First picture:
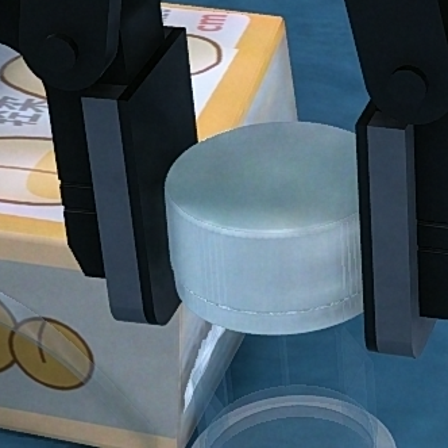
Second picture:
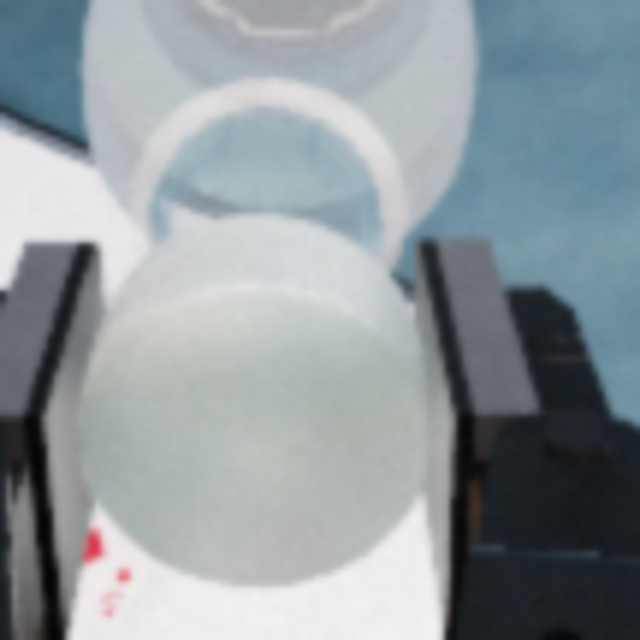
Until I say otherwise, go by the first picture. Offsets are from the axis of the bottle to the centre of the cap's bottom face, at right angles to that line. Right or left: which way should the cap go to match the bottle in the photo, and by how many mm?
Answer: Left, 1.4 mm
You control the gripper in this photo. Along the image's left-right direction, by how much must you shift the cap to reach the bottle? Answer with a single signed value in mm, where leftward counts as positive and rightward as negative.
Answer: +1.4 mm
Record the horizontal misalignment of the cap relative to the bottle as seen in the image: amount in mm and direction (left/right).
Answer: 1.4 mm right
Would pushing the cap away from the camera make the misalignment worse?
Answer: Yes
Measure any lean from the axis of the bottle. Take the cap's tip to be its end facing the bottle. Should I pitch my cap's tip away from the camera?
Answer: Yes.
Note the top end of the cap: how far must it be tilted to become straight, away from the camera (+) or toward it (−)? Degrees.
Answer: -3°
